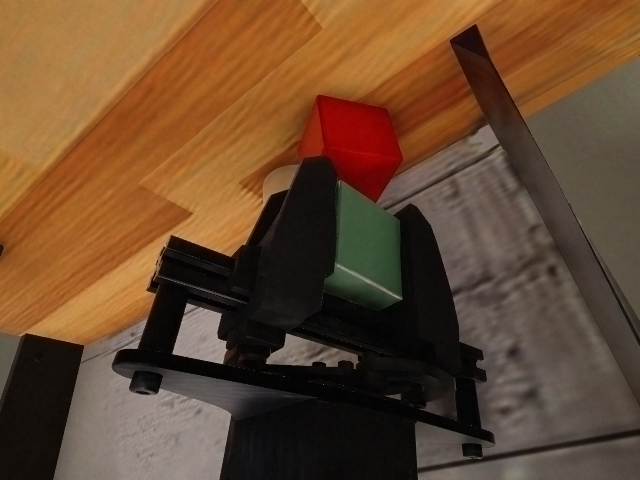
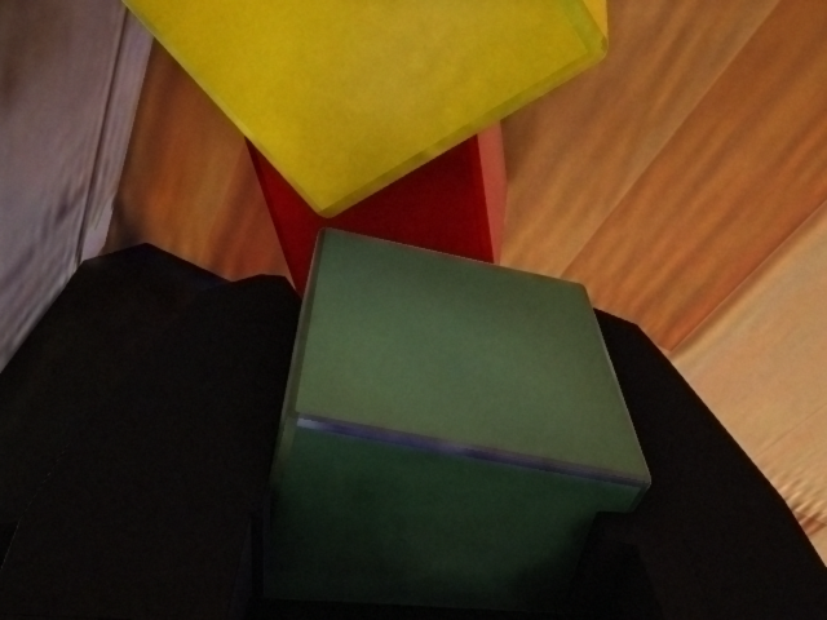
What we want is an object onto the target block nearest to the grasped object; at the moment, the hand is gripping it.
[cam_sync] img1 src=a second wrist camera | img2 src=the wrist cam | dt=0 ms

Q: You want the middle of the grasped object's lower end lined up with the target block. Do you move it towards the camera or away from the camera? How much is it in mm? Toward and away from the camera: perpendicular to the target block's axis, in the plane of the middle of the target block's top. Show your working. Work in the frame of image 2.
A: Image 2: leading end at (421, 358), target block at (375, 222)
Image 1: leading end at (341, 221), target block at (351, 182)
Let g be the gap along the axis, d the offset away from image 2's camera, and s the offset to the right in image 2
s ≈ 9.7 mm
In image 2 it looks 13.2 mm out along the axis: 0.59 g + 0.8 d - 0.06 s = 13.2
In image 1 it looks 11.7 mm out along the axis: 0.75 g - 0.42 d - 0.52 s = 11.7
Solving: g = 22.6 mm, d = 0.5 mm
=> 0.5 mm towards
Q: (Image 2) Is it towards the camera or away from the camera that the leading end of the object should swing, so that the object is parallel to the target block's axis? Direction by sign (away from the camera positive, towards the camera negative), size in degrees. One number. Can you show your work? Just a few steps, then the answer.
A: Leading end at (421, 358)
20 mm back along its center line: (424, 493)
If it were straight, that would be at (392, 503)
The difference has a component of 15.6 px towards the camera
At about 6.28 px/mm, that's 15.6 / 6.28 = 2.5 mm
Its tail end leans asin(2.5 / 20) = 7° that way, so its leading end points away from the camera
=> -7
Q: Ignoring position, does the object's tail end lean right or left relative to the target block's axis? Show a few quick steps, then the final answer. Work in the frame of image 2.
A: Leading end at (421, 358)
20 mm back along its center line: (424, 493)
If it were straight, that would be at (392, 503)
The difference has a component of 27.0 px right
At about 10.53 px/mm, that's 27.0 / 10.53 = 2.6 mm
Its tail end leans asin(2.6 / 20) = 7° that way, so its leading end points left
=> Right
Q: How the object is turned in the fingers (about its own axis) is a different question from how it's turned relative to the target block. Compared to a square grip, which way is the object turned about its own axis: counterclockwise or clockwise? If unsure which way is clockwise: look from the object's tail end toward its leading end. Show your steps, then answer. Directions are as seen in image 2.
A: Across its leading end, its midline runs from (294, 333) to (541, 382)
Square in the fingers, that would run from (292, 348) to (546, 368)
So it's rolled about 9° clockwise
=> Clockwise
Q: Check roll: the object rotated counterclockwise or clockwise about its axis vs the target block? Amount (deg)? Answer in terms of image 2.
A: 24° clockwise
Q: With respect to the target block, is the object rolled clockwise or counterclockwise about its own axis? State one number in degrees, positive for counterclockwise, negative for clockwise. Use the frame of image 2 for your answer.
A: -24
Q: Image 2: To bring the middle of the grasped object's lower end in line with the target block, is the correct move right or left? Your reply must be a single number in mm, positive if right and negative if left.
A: -9.7
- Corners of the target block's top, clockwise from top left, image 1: (325, 146), (405, 160), (372, 211), (302, 203)
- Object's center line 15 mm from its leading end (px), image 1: (339, 260)
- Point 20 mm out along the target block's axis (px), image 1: (360, 225)
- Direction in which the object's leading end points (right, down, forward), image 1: [0.07, -0.83, 0.56]
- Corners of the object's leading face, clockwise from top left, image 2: (319, 222), (588, 282), (501, 466), (274, 425)
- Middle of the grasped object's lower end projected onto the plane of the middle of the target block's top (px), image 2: (443, 242)
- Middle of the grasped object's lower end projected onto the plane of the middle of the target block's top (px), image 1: (332, 171)
